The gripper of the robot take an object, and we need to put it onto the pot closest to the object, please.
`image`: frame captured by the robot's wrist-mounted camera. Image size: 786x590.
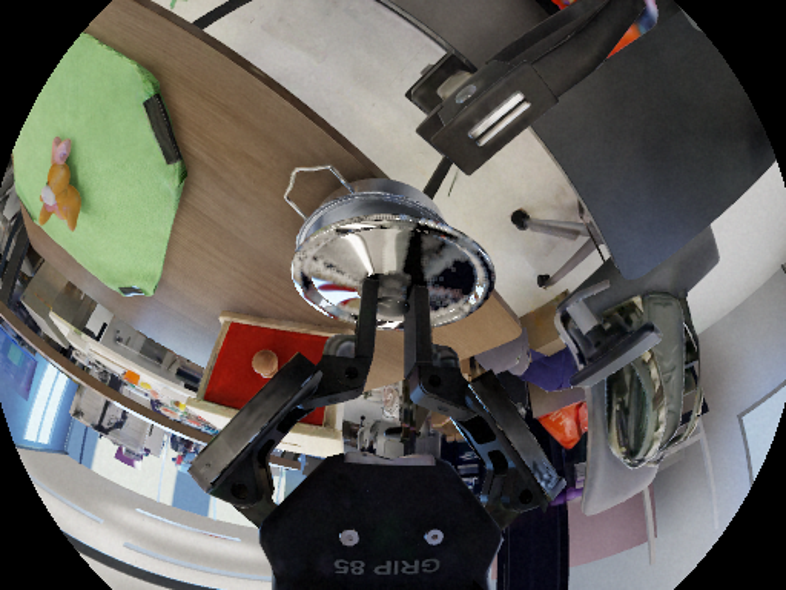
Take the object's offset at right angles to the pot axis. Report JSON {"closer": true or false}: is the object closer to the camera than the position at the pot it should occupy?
{"closer": true}

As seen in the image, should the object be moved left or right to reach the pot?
Left

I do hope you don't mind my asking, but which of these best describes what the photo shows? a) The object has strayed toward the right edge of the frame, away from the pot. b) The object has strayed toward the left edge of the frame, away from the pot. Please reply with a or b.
a

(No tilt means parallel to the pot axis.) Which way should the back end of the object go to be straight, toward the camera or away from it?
Toward the camera, by 10°.
